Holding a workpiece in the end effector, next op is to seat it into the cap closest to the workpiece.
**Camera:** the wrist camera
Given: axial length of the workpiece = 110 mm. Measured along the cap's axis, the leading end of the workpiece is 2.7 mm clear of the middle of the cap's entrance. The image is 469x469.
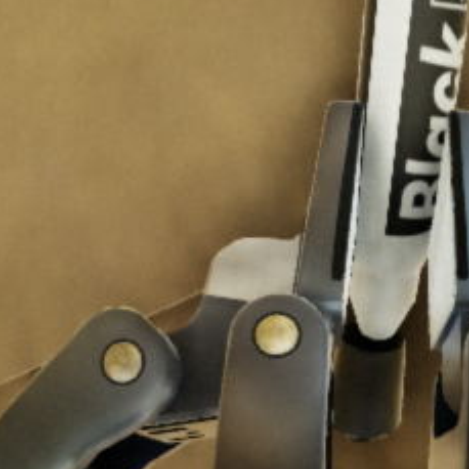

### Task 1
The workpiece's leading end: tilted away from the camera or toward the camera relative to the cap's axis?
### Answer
Away
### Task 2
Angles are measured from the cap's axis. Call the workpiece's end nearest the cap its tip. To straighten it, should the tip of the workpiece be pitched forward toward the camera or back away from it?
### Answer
The tip should be pitched forward toward the camera.
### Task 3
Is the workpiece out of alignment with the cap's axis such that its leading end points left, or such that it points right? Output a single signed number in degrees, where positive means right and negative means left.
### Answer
0
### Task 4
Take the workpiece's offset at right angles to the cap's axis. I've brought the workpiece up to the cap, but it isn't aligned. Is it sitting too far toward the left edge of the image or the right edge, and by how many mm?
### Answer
The right edge, 1 mm
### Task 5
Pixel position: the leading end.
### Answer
(377, 327)
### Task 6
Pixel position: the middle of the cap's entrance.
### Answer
(372, 337)
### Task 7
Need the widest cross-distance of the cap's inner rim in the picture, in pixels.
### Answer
65 px
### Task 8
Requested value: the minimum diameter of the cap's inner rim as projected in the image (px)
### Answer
29 px
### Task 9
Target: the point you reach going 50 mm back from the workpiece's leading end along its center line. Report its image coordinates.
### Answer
(405, 106)
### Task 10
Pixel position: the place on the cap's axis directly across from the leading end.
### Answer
(373, 326)
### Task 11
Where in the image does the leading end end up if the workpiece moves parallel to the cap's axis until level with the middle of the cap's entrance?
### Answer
(376, 338)
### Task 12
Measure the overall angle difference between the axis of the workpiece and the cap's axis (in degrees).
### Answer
14°
